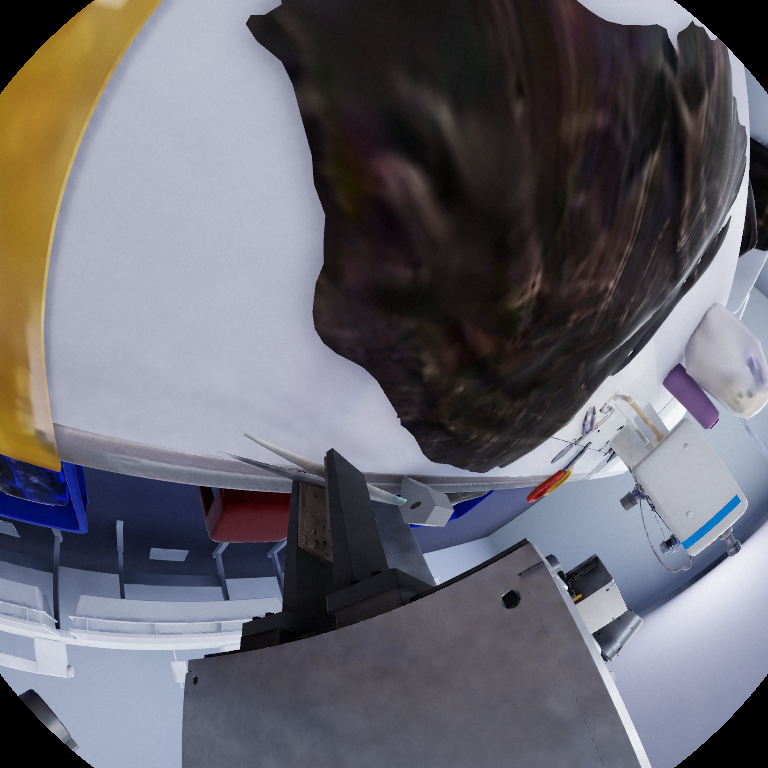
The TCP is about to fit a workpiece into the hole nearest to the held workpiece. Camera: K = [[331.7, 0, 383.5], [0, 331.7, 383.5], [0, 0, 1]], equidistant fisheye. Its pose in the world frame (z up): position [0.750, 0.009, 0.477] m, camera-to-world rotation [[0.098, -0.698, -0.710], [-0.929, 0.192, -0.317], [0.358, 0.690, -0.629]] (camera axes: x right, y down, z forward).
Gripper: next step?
Swing the workpiece's tail end 2° away from the camera, pivoting on its leading end. Move the workpiece 4.8 mm away from the camera. Then guide it straight in.
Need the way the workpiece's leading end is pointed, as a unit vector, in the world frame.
[-0.79, -0.61, -0.02]
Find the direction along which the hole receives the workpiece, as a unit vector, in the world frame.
[-0.77, -0.64, 0.00]
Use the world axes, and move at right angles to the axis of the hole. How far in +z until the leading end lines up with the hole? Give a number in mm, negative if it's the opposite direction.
-3.6
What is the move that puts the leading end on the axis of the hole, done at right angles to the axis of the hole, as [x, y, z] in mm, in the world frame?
[-2.0, 2.5, -3.6]
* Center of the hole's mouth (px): [415, 505]
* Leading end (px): [402, 502]
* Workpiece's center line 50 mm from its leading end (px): [366, 491]
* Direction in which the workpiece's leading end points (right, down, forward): [0.48, 0.43, 0.77]
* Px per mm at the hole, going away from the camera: 1.1
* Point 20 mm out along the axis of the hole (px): [404, 502]
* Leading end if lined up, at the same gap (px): [397, 500]
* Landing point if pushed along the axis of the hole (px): [420, 507]
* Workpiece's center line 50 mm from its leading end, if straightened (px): [363, 492]
